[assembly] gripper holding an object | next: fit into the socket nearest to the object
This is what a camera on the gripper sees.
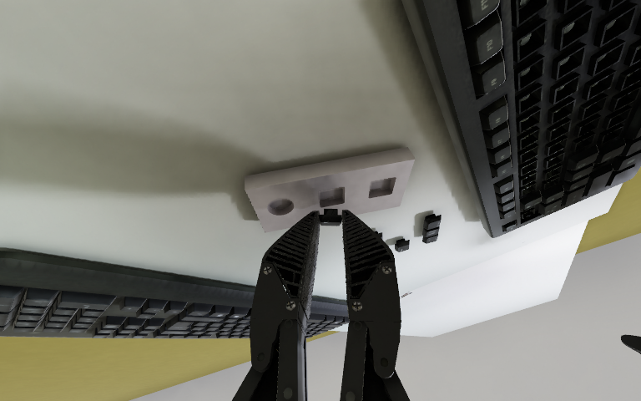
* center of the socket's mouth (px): (332, 197)
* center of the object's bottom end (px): (330, 210)
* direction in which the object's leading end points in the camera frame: [0.02, -0.95, 0.30]
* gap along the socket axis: 10 mm
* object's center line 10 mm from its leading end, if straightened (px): (333, 221)
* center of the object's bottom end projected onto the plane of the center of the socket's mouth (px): (327, 200)
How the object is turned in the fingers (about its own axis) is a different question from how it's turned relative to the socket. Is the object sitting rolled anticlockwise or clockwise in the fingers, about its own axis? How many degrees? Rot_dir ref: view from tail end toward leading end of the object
6 deg clockwise
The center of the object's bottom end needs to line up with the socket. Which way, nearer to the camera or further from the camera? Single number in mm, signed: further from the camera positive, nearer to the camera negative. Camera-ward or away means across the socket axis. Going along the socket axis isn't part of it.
-2
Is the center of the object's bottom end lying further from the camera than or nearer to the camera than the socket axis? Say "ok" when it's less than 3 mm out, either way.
ok
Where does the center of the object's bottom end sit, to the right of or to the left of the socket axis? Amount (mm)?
4 mm left
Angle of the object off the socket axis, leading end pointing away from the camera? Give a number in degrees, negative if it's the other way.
-20
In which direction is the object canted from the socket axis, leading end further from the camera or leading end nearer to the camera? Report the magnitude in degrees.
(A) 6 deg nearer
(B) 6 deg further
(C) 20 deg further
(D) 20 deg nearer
D
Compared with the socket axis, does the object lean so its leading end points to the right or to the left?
right
